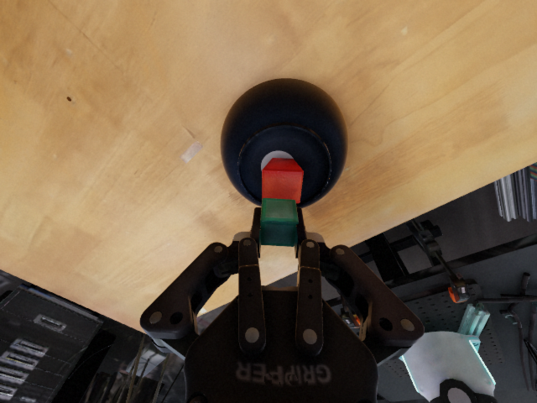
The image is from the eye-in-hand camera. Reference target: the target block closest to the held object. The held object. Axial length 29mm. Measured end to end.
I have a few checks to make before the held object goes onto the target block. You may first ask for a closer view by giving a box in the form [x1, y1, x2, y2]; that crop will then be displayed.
[220, 150, 320, 250]
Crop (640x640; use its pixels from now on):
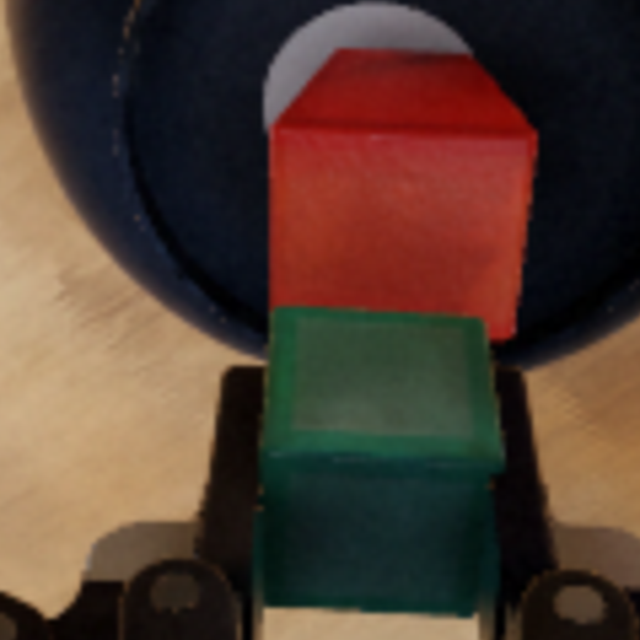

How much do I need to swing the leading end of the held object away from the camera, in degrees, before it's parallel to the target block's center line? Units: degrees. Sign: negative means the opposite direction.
1.1

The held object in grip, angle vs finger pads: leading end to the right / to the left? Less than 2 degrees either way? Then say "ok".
ok

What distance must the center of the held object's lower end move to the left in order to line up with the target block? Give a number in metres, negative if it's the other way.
-0.0037

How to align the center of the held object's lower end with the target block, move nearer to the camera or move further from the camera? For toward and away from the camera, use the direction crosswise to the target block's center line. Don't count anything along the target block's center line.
nearer

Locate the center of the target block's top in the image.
(397, 240)

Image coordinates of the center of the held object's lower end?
(371, 387)

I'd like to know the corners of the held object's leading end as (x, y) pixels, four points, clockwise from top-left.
(271, 300), (487, 312), (462, 466), (264, 455)

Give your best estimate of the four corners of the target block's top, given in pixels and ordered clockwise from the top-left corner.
(270, 125), (539, 134), (513, 344), (271, 334)

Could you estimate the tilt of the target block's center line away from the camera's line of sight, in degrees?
31.5

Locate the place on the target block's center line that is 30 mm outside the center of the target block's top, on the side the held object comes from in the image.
(398, 353)

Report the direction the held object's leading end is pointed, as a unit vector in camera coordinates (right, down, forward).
[0.02, -0.59, 0.81]

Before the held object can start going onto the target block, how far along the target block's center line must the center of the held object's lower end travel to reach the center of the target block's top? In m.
0.0341 m
